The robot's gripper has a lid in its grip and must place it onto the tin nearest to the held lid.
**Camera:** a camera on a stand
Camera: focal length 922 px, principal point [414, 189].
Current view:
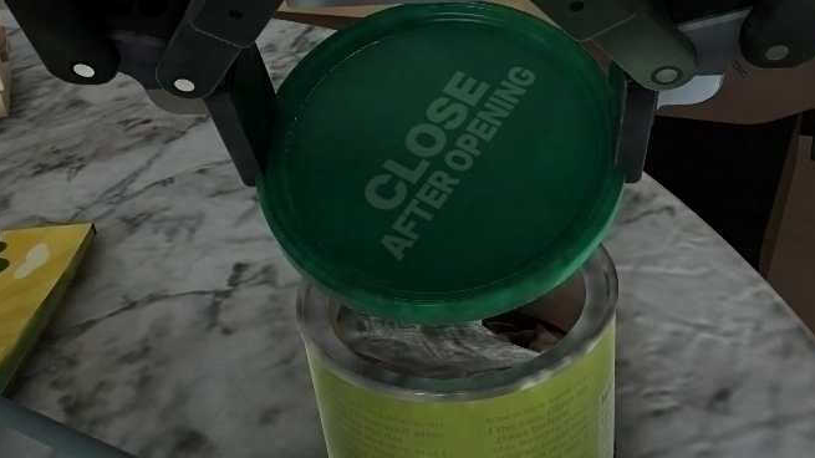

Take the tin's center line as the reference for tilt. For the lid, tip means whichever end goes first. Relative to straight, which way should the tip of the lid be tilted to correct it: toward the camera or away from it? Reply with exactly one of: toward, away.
toward

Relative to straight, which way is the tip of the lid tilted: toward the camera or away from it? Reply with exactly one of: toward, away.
away

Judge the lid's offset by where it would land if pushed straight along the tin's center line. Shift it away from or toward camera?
Away
